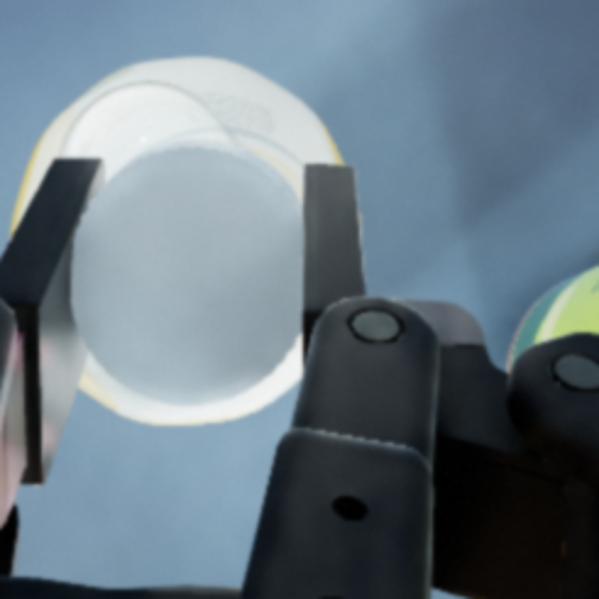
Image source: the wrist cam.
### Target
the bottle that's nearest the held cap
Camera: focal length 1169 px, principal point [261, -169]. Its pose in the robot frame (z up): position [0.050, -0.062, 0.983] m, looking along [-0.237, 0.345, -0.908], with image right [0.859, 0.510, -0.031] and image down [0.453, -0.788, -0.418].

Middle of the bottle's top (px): [143, 168]
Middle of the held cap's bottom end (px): [198, 257]
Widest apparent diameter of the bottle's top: 184 px
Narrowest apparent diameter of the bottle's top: 171 px
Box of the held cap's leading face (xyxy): [84, 138, 314, 381]
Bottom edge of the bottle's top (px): [139, 263]
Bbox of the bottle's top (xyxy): [55, 79, 232, 261]
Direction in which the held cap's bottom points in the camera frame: [0.02, 0.21, 0.98]
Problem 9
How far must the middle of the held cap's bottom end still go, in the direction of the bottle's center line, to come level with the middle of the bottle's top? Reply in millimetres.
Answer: Hard to tell when looking along the axis: about 0 to 9 mm. A look from the side would help.
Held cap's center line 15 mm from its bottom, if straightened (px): [188, 246]
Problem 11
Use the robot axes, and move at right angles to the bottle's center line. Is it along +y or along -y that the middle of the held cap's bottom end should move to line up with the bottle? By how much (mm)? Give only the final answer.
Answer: +y, 6 mm
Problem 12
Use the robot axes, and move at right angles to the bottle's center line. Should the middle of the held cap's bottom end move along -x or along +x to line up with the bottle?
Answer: -x
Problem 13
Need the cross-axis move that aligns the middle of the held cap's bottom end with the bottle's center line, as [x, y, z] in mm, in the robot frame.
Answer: [-13.5, 6.2, 0.0]
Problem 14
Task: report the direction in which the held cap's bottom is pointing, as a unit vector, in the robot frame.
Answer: [-0.12, 0.18, -0.98]
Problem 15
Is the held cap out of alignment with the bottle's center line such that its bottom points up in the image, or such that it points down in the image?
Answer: Up
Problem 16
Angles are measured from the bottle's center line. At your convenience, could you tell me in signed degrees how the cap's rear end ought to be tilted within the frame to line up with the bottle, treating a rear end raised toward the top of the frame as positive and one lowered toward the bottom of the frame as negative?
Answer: +13°
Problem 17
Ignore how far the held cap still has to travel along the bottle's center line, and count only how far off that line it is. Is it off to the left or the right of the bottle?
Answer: right
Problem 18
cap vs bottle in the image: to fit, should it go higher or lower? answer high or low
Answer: high
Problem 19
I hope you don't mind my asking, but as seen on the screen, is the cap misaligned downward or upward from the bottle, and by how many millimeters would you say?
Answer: Downward, 12 mm
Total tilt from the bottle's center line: 13°
